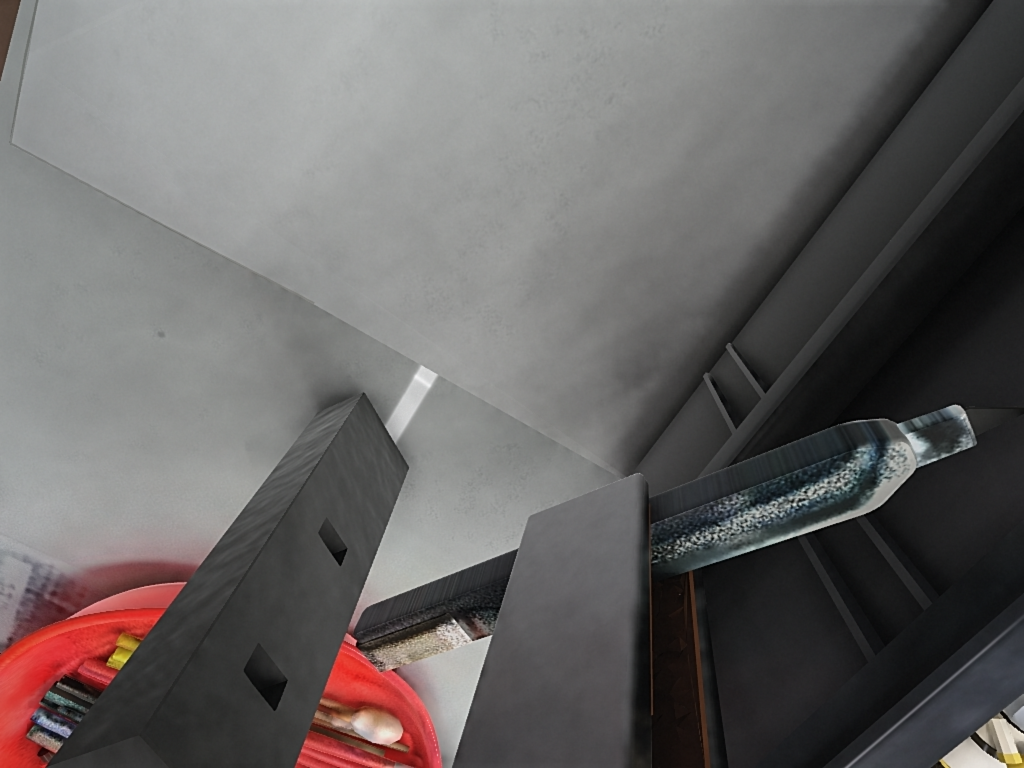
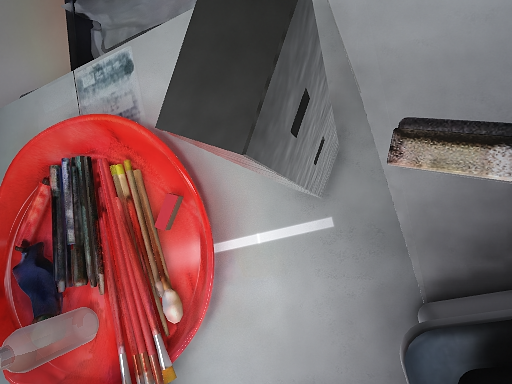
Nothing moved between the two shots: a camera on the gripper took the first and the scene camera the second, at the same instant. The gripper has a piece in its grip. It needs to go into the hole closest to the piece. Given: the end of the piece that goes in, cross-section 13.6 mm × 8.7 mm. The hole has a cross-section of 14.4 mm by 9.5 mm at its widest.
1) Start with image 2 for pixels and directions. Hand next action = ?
Tilt the piece's back end 9° toward the bottom of the picture and 7° further from the camera, pivoting on its leading end. Shift the piece 1.9 mm toward the top of the picture and 0.9 mm nearer to the camera. Then guide it straight in.
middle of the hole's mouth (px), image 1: [266, 676]
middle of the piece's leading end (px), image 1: [368, 643]
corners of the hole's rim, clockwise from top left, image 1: [258, 642], [288, 681], [275, 712], [242, 671]
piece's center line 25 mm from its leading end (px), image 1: [449, 614]
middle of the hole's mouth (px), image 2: [300, 114]
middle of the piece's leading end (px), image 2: [391, 143]
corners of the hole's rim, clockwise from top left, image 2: [305, 86], [310, 98], [295, 139], [290, 131]
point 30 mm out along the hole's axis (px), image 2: [399, 138]
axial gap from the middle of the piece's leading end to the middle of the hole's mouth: 28.6 mm
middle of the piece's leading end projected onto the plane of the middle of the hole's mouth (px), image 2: [299, 120]
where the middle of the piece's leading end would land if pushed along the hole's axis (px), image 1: [272, 676]
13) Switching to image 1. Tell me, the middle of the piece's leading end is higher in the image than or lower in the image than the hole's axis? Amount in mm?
0.5 mm lower
